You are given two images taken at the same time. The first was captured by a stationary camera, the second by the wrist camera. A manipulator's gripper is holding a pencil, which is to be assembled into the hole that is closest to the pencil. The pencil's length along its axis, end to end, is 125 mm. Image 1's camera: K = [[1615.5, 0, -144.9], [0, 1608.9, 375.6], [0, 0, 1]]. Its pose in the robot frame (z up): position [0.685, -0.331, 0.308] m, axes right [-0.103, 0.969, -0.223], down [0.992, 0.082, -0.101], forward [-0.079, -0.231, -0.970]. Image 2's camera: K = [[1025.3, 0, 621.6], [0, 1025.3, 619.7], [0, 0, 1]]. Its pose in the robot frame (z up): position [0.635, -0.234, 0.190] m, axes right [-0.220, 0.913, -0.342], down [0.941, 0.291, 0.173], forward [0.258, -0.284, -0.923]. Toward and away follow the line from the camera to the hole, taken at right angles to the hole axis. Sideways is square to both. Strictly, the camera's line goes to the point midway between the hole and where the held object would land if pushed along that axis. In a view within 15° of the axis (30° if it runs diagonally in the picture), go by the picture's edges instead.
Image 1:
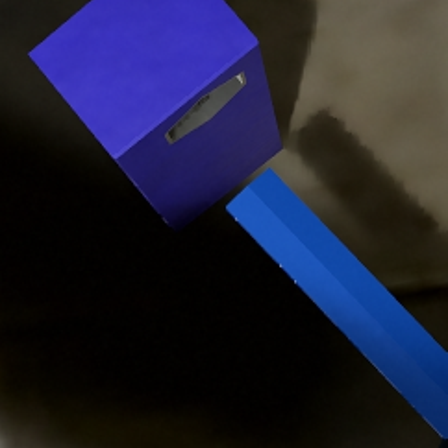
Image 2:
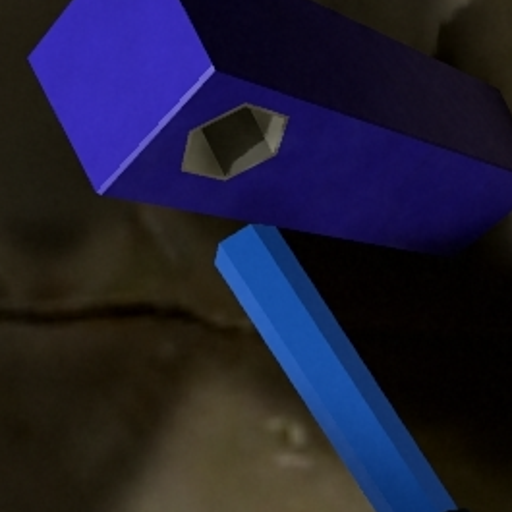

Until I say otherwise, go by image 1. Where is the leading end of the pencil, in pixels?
[247, 188]
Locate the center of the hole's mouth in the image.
[205, 108]
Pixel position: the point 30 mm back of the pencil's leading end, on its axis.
[394, 343]
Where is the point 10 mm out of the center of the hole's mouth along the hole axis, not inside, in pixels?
[248, 159]
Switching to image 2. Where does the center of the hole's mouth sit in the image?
[234, 143]
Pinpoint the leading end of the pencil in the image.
[245, 244]
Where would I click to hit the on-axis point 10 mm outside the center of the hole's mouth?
[268, 209]
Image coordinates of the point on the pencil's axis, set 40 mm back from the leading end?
[410, 500]
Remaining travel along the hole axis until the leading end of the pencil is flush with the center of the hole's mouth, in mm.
13.9 mm
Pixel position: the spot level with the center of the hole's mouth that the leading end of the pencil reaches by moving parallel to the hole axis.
[196, 151]
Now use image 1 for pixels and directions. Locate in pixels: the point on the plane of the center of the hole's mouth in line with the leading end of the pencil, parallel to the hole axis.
[186, 116]
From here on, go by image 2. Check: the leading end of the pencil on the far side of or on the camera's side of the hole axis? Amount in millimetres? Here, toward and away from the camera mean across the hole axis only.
camera's side, 1.7 mm
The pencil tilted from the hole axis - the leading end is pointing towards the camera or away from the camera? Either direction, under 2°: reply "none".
none
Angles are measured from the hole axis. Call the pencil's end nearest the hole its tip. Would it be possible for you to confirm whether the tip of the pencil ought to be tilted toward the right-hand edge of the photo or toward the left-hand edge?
It ought to be tilted toward the right-hand edge.
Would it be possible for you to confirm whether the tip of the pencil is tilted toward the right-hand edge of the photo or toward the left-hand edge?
It is tilted toward the left-hand edge.
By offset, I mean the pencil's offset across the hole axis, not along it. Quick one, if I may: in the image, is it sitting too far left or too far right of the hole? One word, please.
left
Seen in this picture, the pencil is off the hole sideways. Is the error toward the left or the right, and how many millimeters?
Toward the left, 4.9 mm
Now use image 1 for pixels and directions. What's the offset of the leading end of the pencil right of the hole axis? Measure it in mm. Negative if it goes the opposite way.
-2.7
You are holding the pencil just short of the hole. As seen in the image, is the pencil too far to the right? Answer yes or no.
No
